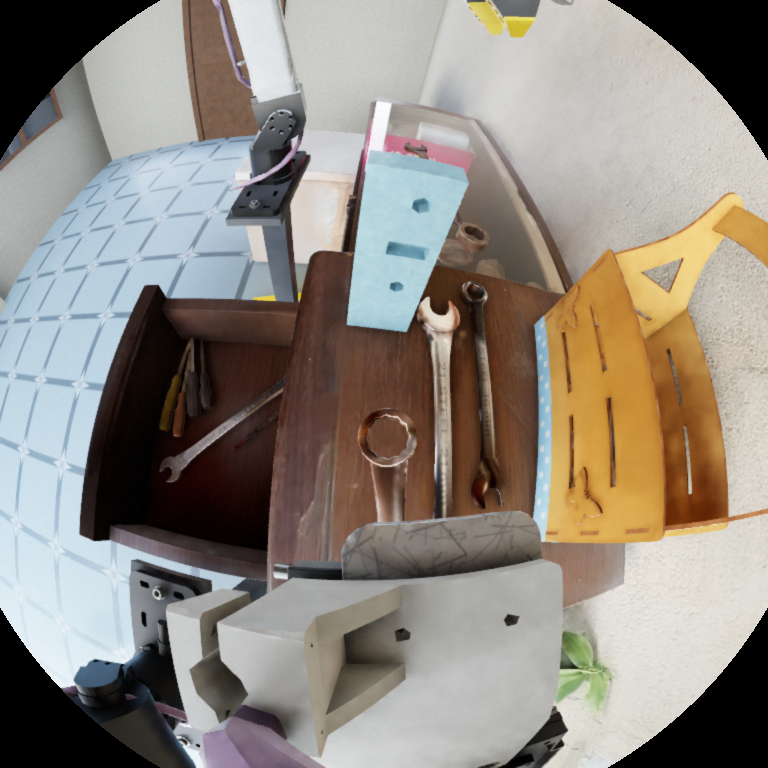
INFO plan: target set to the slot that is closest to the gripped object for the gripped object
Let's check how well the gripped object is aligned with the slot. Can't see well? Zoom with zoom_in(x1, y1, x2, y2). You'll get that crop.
zoom_in(210, 110, 620, 520)
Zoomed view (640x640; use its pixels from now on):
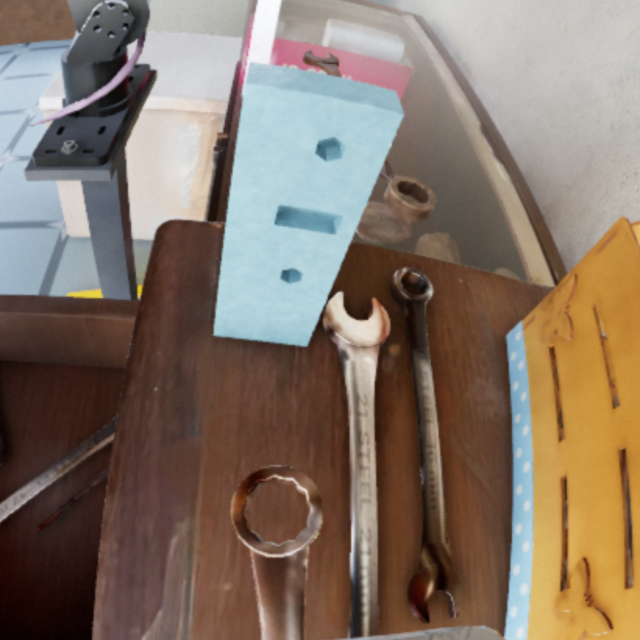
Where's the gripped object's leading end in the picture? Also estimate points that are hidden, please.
(276, 467)
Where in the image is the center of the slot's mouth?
(308, 220)
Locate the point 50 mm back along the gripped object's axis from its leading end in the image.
(282, 618)
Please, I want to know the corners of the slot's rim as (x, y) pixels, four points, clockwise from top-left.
(278, 204), (343, 215), (336, 235), (273, 225)
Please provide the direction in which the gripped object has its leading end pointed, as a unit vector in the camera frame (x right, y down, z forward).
[-0.04, -0.97, 0.25]
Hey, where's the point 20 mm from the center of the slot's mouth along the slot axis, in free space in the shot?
(308, 250)
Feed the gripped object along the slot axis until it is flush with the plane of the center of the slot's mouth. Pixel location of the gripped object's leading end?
(285, 219)
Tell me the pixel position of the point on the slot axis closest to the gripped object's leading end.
(308, 468)
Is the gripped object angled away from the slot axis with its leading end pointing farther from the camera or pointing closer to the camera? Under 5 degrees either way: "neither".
closer
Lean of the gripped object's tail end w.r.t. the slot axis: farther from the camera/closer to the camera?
farther
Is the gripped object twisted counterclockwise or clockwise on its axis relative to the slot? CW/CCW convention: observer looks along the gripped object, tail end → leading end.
counterclockwise
